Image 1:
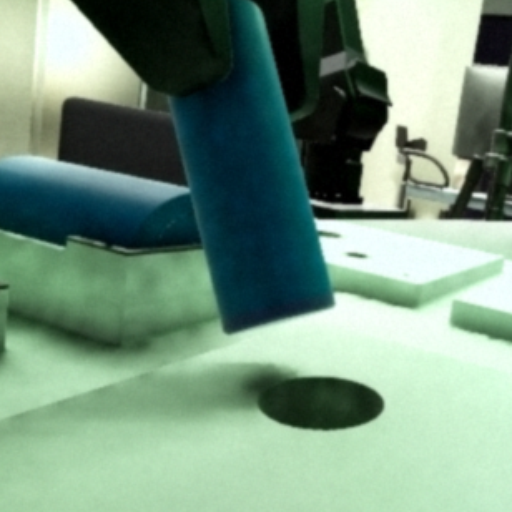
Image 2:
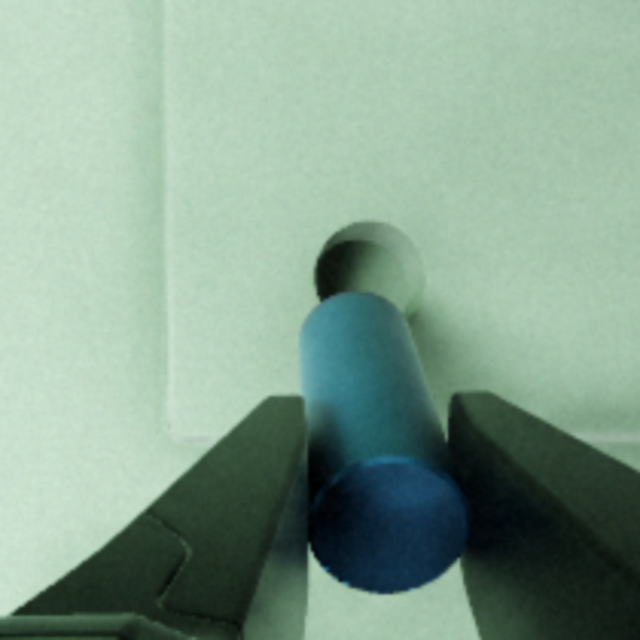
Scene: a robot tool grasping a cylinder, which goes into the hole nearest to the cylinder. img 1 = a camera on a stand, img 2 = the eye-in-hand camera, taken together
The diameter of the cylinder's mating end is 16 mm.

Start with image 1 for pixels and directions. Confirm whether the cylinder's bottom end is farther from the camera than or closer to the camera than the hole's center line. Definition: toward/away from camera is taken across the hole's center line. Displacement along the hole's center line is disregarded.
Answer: Farther

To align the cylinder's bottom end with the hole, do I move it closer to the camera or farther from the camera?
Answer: Closer

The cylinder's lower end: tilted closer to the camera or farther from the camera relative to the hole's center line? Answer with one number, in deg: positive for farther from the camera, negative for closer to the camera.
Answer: -19

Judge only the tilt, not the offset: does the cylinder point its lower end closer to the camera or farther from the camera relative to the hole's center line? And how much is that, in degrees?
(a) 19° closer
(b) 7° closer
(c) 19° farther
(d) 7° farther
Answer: a

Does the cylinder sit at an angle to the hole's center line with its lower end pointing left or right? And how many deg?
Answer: 20° right

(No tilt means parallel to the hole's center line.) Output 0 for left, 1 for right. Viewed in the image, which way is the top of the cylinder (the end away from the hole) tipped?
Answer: 0

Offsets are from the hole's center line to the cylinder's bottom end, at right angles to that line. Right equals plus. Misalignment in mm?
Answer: -7 mm

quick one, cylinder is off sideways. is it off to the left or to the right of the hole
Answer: to the left
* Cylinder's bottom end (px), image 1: [282, 321]
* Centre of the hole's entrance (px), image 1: [323, 399]
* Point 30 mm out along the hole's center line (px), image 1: [352, 189]
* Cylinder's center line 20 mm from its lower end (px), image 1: [252, 194]
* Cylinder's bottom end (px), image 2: [354, 343]
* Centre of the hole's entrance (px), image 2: [370, 276]
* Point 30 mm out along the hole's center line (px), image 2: [408, 235]
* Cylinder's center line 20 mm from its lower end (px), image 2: [365, 402]
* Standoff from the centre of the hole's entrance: 8 mm
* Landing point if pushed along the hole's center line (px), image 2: [347, 348]
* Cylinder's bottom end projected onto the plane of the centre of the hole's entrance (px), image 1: [276, 372]

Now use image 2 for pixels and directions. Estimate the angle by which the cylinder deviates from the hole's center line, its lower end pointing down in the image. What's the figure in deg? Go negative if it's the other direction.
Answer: -27

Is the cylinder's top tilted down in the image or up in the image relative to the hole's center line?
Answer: Down
